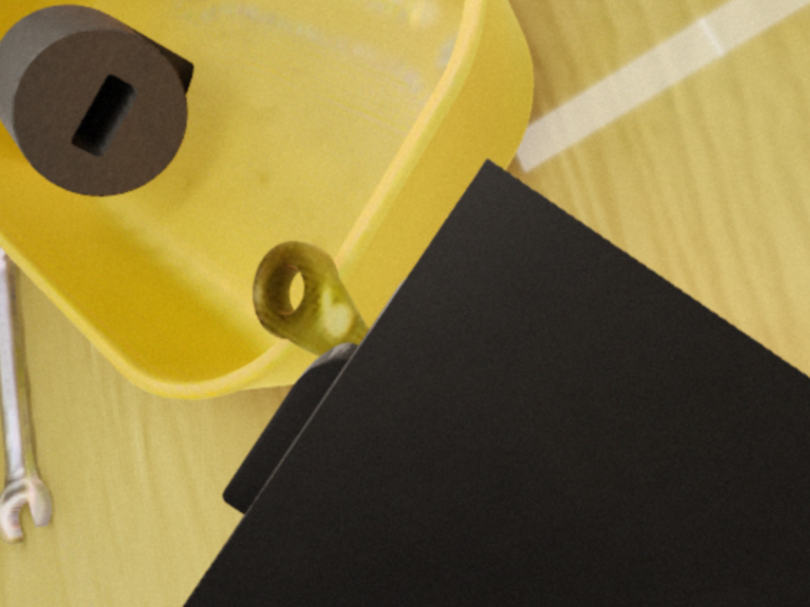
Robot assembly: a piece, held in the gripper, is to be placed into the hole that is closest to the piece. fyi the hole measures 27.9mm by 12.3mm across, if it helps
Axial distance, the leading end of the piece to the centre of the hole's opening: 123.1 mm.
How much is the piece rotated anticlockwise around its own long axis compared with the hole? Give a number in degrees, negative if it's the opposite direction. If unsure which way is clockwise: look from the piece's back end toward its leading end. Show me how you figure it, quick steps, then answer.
Across its leading end, its midline runs from [258, 283] to [279, 244]
Matched to the hole, that would run from [256, 283] to [281, 245]
So it's rolled about 9° anticlockwise
=> 9
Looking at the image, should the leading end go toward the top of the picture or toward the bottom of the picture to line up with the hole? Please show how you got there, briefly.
Leading end at [268, 264], hole at [105, 116]
Gap along the axis ≈ 123.1 mm
Pushed straight in, it lands at [113, 110]
Its miss has a component of 4.2 px toward the top of the picture
Scale that way ≈ 2.85 px/mm
Offset = 4.2 / 2.85 = 1.5 mm
=> down
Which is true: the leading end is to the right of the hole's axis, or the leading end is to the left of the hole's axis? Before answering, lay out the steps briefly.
Leading end at [268, 264], hole at [105, 116]
Gap along the axis ≈ 123.1 mm
Pushed straight in, it lands at [113, 110]
Its miss has a component of 9.1 px to the right
Scale that way ≈ 2.95 px/mm
Offset = 9.1 / 2.95 = 3.1 mm
=> right
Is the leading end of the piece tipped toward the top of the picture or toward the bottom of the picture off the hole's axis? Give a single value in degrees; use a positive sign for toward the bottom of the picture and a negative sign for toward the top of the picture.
-10
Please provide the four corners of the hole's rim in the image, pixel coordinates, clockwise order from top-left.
[109, 72], [140, 90], [101, 158], [69, 143]
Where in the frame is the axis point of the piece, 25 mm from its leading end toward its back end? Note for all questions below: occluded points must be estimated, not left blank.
[330, 324]
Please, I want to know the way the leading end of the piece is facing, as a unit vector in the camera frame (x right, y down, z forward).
[-0.64, -0.57, 0.52]
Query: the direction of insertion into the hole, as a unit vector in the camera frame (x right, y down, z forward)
[-0.55, -0.47, 0.69]
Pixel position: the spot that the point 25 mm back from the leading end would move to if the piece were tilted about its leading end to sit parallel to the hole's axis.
[319, 313]
